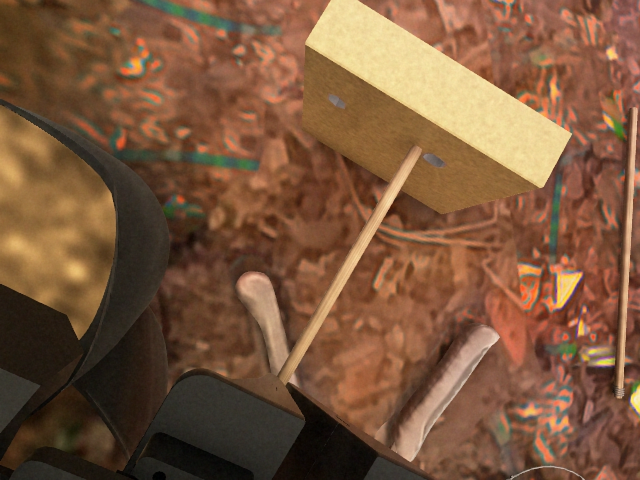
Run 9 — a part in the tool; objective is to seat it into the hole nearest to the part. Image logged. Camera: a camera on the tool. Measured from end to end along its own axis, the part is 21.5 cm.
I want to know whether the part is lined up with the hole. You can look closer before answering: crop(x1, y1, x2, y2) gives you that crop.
crop(370, 100, 470, 200)
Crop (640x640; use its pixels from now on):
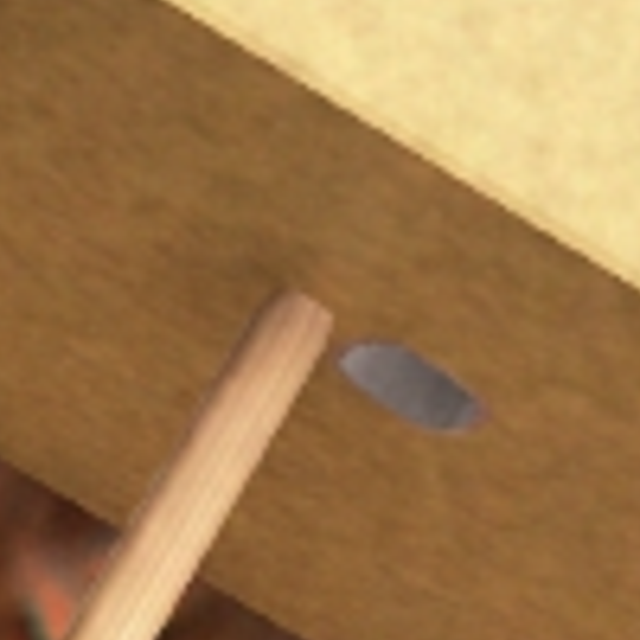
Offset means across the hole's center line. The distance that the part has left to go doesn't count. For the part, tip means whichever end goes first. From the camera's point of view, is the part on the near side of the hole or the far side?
The near side.
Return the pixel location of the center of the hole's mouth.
(409, 387)
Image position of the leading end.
(301, 306)
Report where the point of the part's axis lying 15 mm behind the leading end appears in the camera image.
(188, 500)
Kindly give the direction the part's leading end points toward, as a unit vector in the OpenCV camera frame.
[0.50, -0.86, 0.01]
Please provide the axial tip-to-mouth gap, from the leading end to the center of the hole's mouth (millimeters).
1 mm
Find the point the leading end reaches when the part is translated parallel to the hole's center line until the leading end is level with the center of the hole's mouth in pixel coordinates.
(308, 294)
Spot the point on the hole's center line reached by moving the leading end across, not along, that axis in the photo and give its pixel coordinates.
(403, 398)
